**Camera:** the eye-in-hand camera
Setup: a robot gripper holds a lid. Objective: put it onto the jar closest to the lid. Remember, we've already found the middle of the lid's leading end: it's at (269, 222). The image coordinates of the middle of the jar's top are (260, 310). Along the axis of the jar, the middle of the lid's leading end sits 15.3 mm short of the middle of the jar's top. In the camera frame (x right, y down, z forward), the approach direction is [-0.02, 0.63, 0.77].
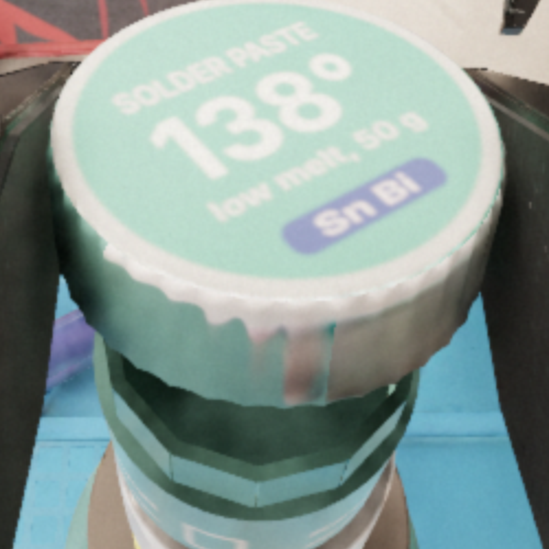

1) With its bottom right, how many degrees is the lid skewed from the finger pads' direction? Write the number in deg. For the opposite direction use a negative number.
-1

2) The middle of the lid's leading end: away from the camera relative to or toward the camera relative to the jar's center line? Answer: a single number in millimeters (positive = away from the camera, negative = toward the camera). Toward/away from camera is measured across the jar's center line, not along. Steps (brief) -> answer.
Bottom at (269, 222), jar at (260, 310)
Gap along the axis ≈ 15.3 mm
Pushed straight on, it lands at (261, 294)
Its miss has a component of 15.7 px away from the camera
Scale that way ≈ 9.45 px/mm
Offset = 15.7 / 9.45 = 1.7 mm
Final answer: 1.7

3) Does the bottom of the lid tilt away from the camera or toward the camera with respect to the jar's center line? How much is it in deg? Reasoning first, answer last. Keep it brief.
Bottom at (269, 222)
10 mm back along its center line: (275, 139)
If it were straight, that would be at (275, 164)
The difference has a component of 27.0 px away from the camera
At about 10.32 px/mm, that's 27.0 / 10.32 = 2.6 mm
Its upper end leans asin(2.6 / 10) = 15° that way, so its bottom points toward the camera
Final answer: Toward, 15°
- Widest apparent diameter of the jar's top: 326 px
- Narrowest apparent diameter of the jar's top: 306 px
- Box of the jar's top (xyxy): [97, 168, 423, 482]
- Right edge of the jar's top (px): (424, 330)
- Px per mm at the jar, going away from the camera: 9.5
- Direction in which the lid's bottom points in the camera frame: [-0.03, 0.81, 0.58]
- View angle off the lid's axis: 43°
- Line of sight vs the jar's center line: 23°
